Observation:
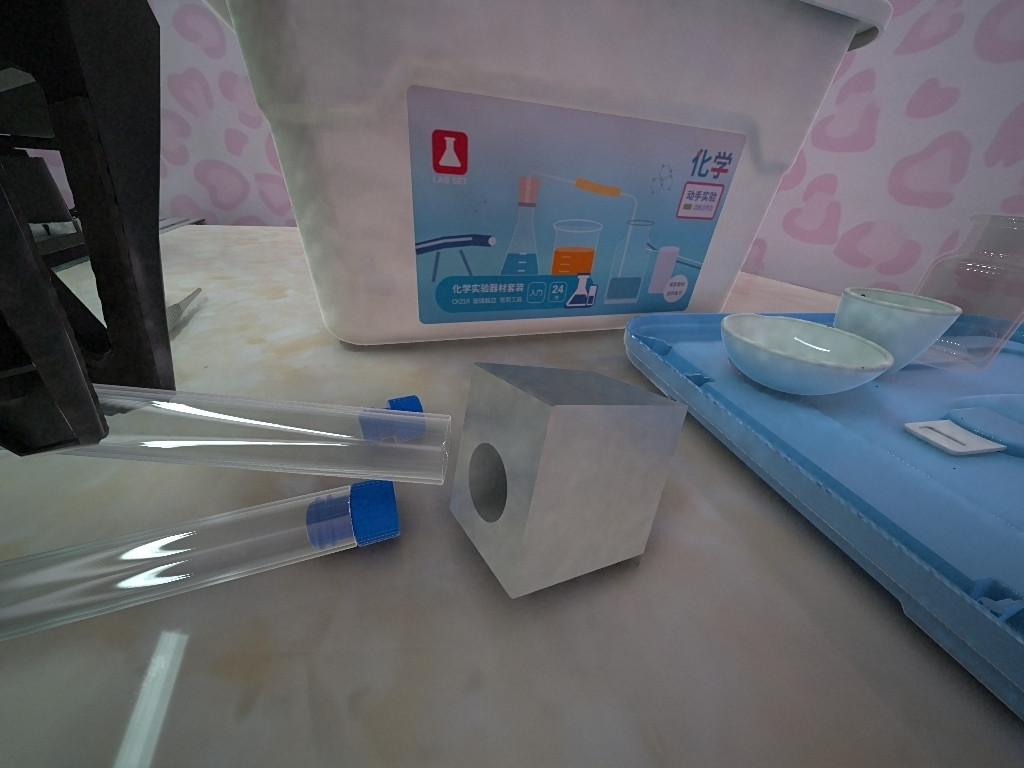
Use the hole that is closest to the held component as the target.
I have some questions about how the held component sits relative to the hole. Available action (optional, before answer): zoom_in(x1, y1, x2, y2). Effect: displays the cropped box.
zoom_in(60, 230, 530, 700)
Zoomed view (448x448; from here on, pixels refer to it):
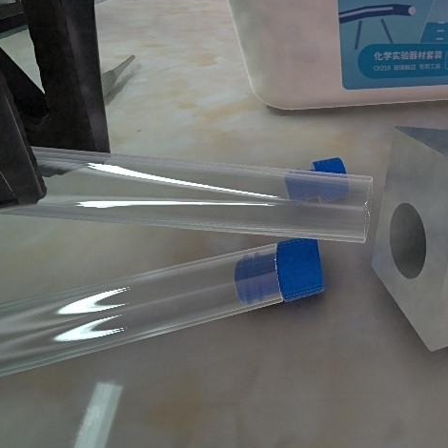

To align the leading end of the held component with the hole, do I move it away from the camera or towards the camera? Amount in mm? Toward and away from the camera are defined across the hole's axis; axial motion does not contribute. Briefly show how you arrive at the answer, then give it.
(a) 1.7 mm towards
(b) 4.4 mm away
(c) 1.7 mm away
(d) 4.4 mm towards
Leading end at (368, 209), hole at (406, 240)
Gap along the axis ≈ 6.9 mm
Pushed straight in, it lands at (394, 207)
Its miss has a component of 8.9 px away from the camera
Scale that way ≈ 2.02 px/mm
Offset = 8.9 / 2.02 = 4.4 mm
So: d

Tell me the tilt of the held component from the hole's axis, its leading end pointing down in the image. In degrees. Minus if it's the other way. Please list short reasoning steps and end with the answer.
Leading end at (368, 209)
50 mm back along its center line: (139, 189)
If it were straight, that would be at (64, 229)
The difference has a component of 47.0 px up in the image
At about 5.44 px/mm, that's 47.0 / 5.44 = 8.6 mm
Its tail end leans asin(8.6 / 50) = 10° that way, so its leading end points down in the image
So: 10

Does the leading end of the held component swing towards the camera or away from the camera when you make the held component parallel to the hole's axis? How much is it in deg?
away, 27°

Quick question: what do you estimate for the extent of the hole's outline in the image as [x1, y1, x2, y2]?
[389, 202, 426, 279]

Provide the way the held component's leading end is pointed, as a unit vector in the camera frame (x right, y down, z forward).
[0.99, 0.10, 0.09]

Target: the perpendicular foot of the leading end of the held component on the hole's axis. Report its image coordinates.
(378, 243)
